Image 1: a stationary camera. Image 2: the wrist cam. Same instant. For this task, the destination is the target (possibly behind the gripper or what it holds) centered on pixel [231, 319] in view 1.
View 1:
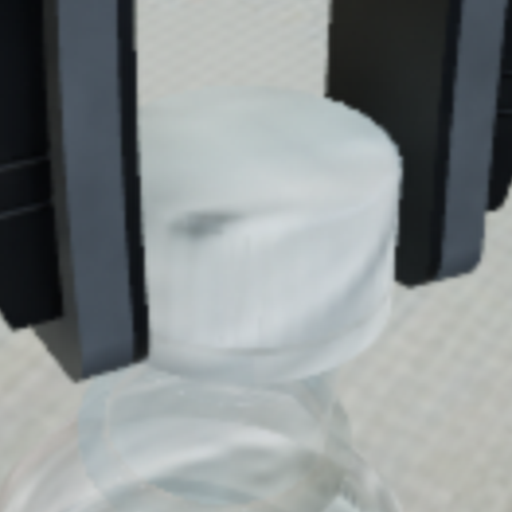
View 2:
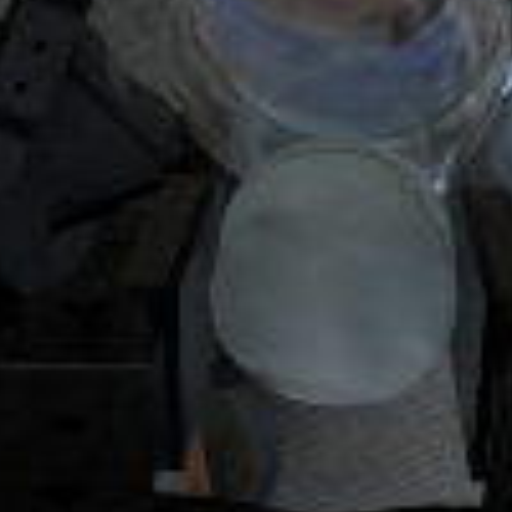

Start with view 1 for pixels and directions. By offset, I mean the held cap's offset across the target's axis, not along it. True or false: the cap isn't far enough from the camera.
True
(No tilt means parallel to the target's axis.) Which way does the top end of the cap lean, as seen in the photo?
Left
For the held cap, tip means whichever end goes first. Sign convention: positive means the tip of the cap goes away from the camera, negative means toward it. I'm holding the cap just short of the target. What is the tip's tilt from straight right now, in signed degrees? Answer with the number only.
-7.0
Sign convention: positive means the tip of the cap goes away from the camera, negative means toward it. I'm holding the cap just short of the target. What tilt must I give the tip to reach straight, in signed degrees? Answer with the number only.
7.0
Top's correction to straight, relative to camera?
7.0° toward the camera.
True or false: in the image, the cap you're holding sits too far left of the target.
False
